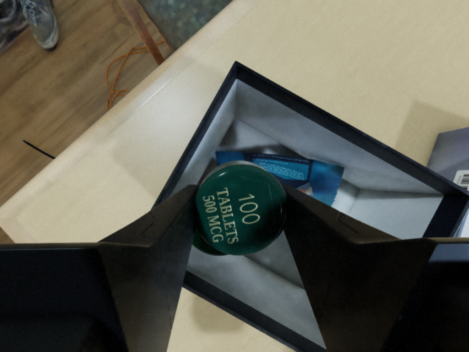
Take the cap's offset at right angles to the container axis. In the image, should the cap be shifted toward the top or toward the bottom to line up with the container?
Toward the bottom
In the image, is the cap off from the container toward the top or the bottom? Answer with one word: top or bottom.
top
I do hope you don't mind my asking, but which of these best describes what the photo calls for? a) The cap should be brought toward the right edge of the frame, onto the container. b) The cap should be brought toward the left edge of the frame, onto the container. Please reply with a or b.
b
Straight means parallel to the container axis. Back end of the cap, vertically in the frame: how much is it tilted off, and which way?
11°, down
